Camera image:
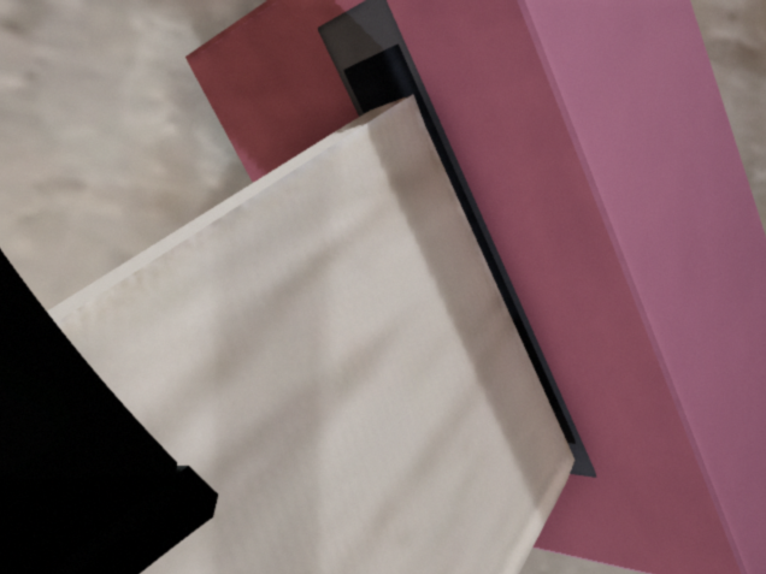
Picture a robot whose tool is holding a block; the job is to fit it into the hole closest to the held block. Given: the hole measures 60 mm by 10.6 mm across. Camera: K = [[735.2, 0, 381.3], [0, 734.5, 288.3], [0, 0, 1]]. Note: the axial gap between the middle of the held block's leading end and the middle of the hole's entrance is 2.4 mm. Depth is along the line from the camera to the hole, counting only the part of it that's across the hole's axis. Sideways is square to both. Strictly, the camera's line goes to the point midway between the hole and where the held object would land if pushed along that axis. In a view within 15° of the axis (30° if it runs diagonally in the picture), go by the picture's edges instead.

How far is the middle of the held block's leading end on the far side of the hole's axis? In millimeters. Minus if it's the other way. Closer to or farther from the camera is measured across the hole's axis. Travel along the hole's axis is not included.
-0.5
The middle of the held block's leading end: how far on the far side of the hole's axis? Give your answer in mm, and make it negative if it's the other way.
-0.5
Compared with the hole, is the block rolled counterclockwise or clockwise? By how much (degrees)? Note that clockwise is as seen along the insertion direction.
clockwise, 1°
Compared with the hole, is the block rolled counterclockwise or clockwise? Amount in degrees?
clockwise, 1°
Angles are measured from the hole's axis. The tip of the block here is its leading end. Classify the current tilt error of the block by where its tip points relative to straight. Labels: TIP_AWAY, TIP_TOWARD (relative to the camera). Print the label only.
TIP_AWAY
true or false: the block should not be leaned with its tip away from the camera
true
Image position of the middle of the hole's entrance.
(465,265)
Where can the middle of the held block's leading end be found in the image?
(479,296)
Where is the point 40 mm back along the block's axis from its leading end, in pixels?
(295,510)
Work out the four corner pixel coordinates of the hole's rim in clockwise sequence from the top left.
(342,69), (398,43), (577,443), (518,438)
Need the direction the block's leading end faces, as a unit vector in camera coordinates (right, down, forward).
[0.53, -0.51, 0.67]
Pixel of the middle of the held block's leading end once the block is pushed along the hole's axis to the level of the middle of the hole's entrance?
(489,286)
